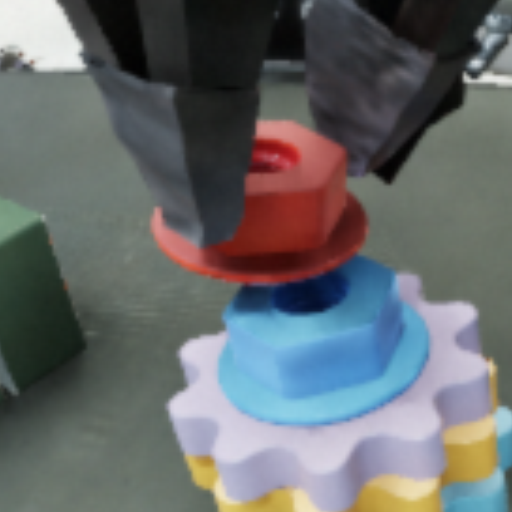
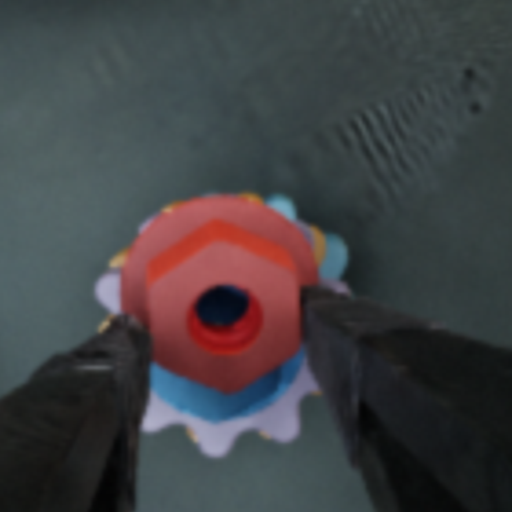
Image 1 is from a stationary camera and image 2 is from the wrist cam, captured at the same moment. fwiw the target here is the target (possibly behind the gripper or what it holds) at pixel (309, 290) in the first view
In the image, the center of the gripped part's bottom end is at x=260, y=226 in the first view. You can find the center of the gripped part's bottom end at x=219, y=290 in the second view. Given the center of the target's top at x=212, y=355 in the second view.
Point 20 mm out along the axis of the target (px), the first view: x=285, y=174
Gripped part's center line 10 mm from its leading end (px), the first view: x=261, y=171
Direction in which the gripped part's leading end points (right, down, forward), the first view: [-0.05, 0.83, 0.56]
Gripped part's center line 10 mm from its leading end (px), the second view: x=224, y=313
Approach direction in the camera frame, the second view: [0.08, -0.24, 0.97]
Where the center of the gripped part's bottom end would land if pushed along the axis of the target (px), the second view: x=222, y=282
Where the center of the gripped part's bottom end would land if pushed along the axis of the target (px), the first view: x=267, y=256
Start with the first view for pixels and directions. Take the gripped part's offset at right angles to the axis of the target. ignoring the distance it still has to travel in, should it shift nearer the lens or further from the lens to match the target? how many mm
nearer the lens, 12.7 mm
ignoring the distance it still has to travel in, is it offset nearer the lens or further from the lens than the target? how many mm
further from the lens, 12.7 mm
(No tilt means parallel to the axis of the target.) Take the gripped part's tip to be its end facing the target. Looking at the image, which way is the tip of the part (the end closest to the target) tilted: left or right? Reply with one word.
left
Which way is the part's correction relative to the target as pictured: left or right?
Right
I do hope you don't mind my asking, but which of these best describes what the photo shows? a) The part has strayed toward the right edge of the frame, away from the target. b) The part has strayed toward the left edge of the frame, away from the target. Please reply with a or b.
b
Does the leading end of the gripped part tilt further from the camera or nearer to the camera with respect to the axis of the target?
Further
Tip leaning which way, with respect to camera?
Away from the camera.
